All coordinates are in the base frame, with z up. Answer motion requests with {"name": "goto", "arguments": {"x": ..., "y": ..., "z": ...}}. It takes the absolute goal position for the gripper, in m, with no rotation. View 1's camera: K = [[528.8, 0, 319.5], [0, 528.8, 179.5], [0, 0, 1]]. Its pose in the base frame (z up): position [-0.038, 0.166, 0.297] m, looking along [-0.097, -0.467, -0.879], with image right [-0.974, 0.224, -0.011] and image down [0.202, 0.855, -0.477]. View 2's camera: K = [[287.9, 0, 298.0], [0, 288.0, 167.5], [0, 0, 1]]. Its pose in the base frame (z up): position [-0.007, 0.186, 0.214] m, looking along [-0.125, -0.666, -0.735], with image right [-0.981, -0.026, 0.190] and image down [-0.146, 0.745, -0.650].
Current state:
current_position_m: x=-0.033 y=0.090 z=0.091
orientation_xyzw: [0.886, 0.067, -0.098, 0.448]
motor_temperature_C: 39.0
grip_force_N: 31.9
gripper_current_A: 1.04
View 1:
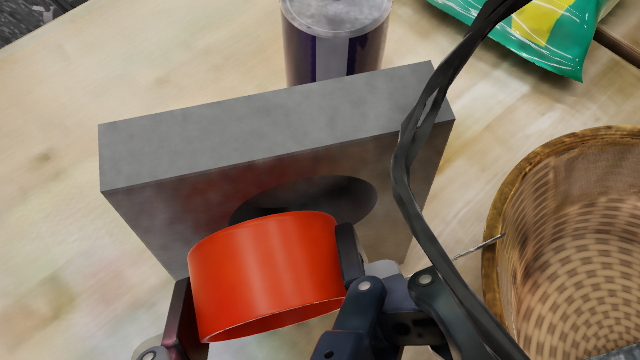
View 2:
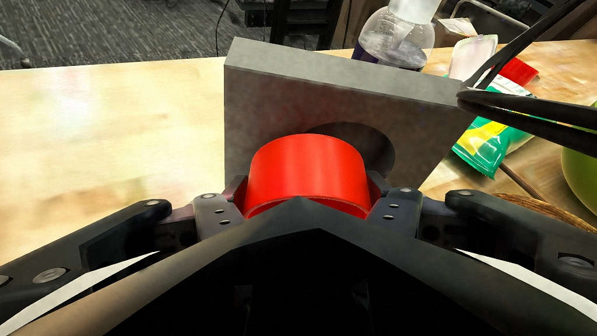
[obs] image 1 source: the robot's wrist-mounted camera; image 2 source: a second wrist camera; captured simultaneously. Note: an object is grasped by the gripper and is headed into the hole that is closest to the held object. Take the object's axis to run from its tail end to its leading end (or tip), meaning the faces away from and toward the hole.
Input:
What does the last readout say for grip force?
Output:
31.9 N
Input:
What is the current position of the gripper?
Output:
x=-0.033 y=0.090 z=0.091
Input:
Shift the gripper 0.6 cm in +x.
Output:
{"name": "goto", "arguments": {"x": -0.027, "y": 0.090, "z": 0.091}}
